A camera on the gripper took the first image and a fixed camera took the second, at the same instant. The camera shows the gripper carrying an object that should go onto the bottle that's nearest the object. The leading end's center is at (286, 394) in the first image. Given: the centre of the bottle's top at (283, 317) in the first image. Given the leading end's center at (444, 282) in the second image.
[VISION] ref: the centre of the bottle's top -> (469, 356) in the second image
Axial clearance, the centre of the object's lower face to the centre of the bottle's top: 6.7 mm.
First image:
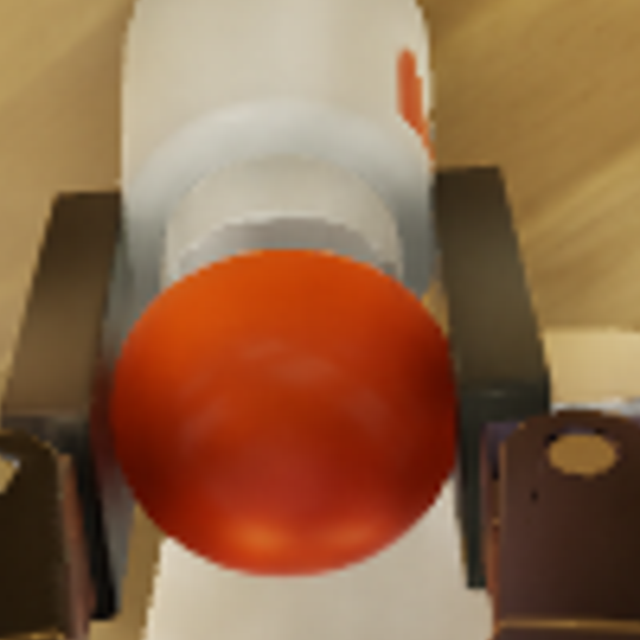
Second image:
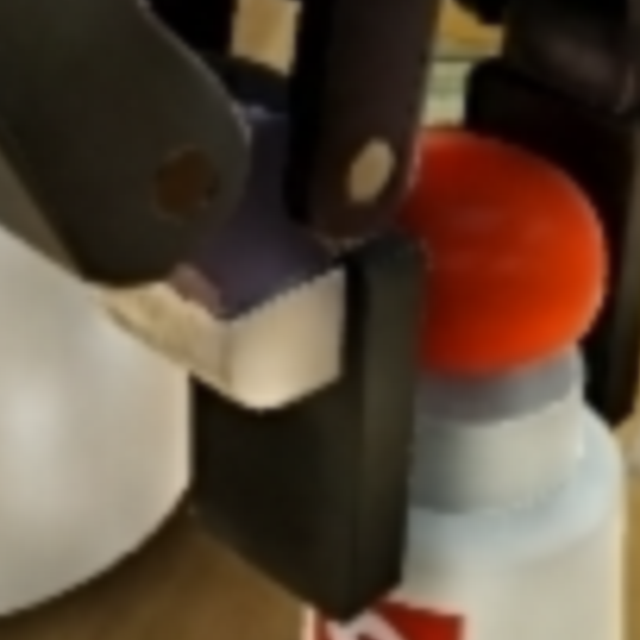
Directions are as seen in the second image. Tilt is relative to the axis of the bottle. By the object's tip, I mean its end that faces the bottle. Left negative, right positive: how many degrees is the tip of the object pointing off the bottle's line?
-4°
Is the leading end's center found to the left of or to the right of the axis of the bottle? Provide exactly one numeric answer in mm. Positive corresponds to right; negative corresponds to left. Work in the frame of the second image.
-2.4
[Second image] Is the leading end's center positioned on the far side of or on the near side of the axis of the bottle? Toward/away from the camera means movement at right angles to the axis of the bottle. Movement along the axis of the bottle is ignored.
far side
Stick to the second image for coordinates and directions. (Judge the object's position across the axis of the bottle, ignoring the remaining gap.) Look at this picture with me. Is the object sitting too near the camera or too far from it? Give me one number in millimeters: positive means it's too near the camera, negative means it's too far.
-2.2 mm
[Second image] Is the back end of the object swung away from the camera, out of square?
No
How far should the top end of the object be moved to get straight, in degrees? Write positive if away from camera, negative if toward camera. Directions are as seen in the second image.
+3°
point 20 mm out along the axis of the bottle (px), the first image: (287, 469)
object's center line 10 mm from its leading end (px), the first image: (286, 465)
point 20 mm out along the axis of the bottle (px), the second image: (472, 166)
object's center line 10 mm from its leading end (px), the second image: (452, 190)
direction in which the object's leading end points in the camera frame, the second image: [-0.10, 0.88, 0.46]
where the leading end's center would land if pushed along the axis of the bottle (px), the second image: (443, 343)
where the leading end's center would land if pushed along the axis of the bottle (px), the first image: (285, 347)
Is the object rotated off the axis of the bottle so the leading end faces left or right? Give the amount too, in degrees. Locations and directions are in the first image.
1° right
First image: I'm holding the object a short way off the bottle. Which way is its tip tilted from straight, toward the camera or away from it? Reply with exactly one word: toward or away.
away
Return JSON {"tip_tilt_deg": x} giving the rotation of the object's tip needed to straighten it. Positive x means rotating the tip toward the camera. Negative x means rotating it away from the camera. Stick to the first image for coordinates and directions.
{"tip_tilt_deg": 4}
